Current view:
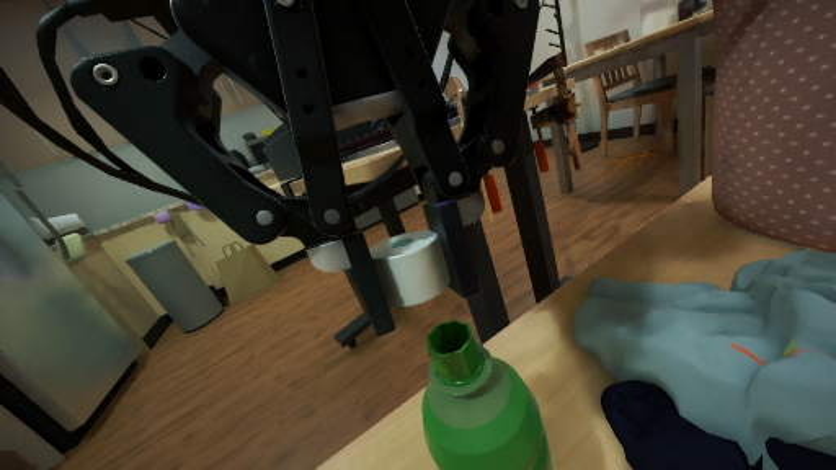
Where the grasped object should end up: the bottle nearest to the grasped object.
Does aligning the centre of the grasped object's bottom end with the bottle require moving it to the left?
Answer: no

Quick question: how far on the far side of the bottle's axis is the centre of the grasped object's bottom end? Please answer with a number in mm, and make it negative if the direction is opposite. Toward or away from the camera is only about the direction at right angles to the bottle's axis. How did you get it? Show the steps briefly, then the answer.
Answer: Leading end at [415, 288], bottle at [448, 337]
Gap along the axis ≈ 36.8 mm
Pushed straight on, it lands at [442, 352]
Its miss has a component of 12.1 px nearer to the camera
Scale that way ≈ 1.5 px/mm
Offset = 12.1 / 1.5 = 8.1 mm
Answer: -8.1
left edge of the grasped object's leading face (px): [381, 299]
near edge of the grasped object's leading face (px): [421, 304]
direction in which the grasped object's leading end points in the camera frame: [0.27, 0.93, 0.25]
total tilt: 7°
